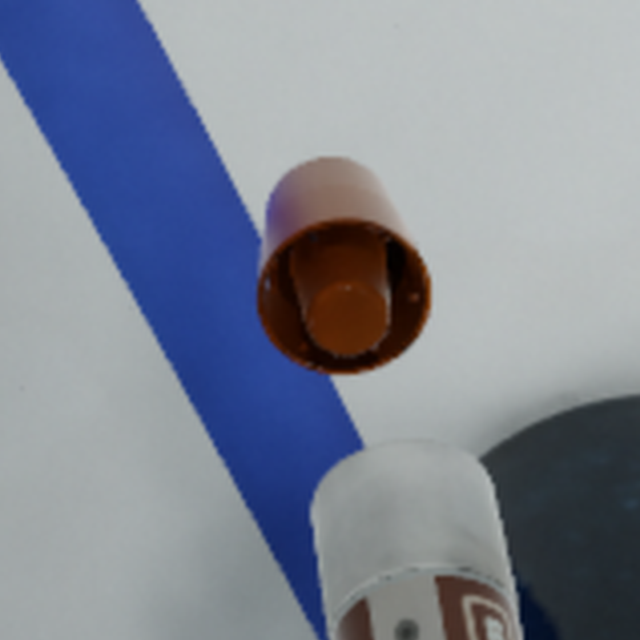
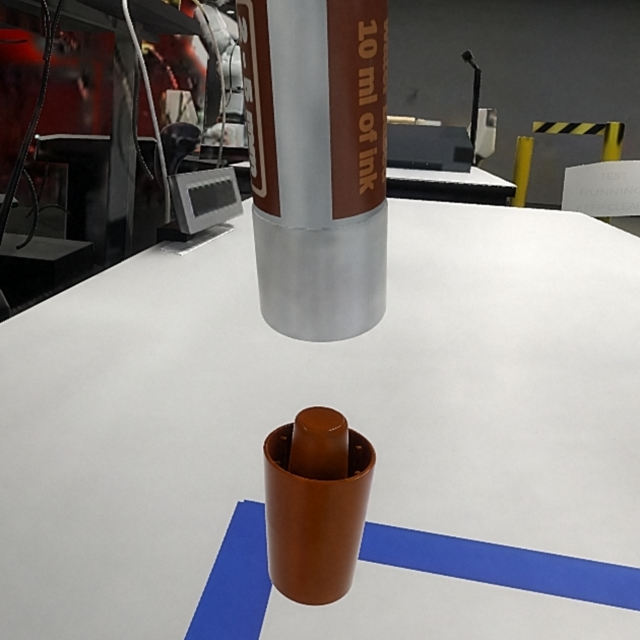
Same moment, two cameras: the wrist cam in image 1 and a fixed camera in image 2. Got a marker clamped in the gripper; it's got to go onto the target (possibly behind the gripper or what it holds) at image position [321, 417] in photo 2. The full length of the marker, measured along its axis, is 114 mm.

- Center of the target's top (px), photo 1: [348, 322]
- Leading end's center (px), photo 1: [402, 501]
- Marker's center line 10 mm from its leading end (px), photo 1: [416, 578]
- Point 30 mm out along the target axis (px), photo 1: [373, 467]
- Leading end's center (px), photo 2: [322, 306]
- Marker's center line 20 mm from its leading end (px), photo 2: [318, 173]
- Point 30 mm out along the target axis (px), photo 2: [334, 238]
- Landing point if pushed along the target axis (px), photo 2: [313, 447]
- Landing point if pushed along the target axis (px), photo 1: [382, 395]
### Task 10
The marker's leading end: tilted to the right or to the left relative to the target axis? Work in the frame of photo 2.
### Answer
Right
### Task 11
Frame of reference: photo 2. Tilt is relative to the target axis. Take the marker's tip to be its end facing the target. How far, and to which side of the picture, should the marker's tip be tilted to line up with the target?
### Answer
5° to the left
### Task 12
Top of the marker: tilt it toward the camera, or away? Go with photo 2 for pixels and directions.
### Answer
Away
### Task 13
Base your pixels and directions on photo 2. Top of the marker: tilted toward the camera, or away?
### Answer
Toward
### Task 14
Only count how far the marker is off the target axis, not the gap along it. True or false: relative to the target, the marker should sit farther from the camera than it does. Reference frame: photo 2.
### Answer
True
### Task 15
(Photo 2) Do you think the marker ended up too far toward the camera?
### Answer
Yes
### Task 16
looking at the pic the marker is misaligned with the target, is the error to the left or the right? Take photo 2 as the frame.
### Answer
to the left
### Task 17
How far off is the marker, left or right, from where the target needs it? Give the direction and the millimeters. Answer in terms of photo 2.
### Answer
1.0 mm left
